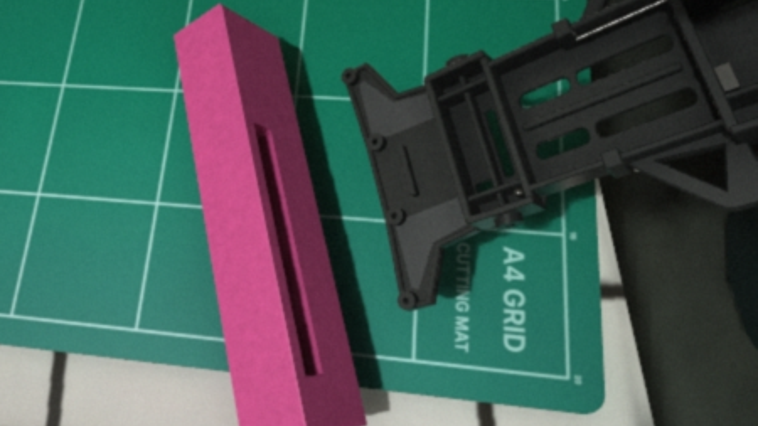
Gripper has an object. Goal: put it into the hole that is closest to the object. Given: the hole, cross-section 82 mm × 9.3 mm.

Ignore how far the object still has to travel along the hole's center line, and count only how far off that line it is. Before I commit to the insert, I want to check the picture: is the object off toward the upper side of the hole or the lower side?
It's off toward the upper side in the picture.
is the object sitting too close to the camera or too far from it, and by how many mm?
too far from the camera, 13.6 mm
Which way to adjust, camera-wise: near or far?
Near.
